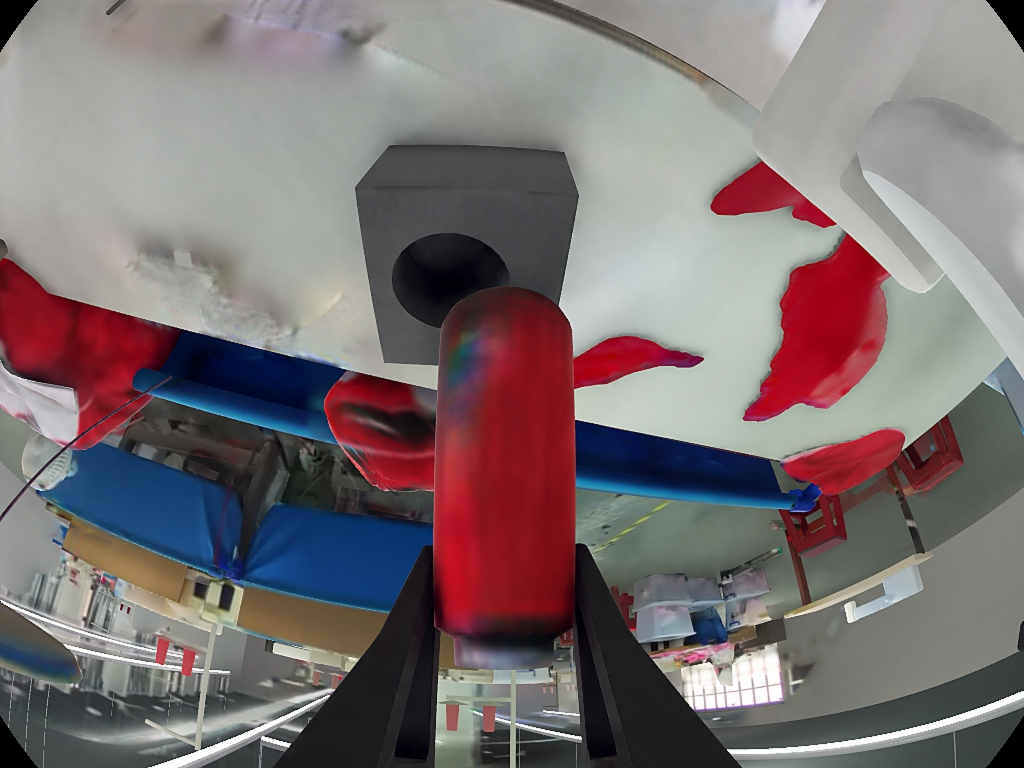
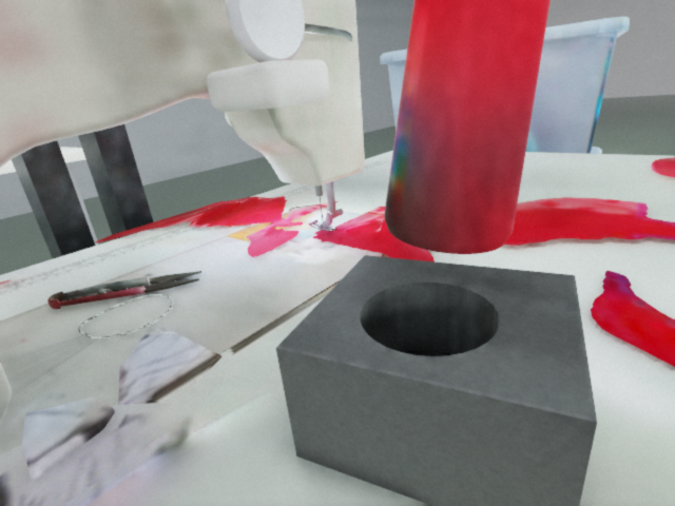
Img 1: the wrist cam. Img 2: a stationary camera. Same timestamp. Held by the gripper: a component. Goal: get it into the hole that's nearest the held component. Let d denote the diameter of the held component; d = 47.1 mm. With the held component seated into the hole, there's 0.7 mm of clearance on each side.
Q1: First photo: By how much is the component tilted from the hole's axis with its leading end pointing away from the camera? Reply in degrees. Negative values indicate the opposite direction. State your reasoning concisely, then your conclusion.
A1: If it were straight, the component would be seen about 42° from end-on
It's seen about 49° from end-on
Its back end leans 49 - 42 = 7° farther from the camera, so its leading end points closer to the camera
Answer: -7

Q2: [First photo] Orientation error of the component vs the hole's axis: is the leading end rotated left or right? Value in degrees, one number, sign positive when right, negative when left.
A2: -1

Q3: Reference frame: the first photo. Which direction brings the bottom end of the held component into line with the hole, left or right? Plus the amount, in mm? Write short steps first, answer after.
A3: Leading end at [506, 330], hole at [450, 285]
Gap along the axis ≈ 24.2 mm
Pushed straight in, it lands at [507, 291]
Its miss has a component of 57.2 px right
Scale that way ≈ 2.47 px/mm
Offset = 57.2 / 2.47 = 23.2 mm
Answer: left, 23.2 mm
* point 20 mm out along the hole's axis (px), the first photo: [444, 317]
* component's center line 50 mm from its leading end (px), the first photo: [505, 458]
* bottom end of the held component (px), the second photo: [445, 229]
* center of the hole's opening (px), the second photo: [427, 313]
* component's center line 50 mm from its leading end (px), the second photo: [466, 89]
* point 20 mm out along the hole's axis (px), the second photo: [426, 263]
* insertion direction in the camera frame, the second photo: [0.10, 0.92, 0.38]
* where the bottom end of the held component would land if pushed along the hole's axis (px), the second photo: [444, 285]
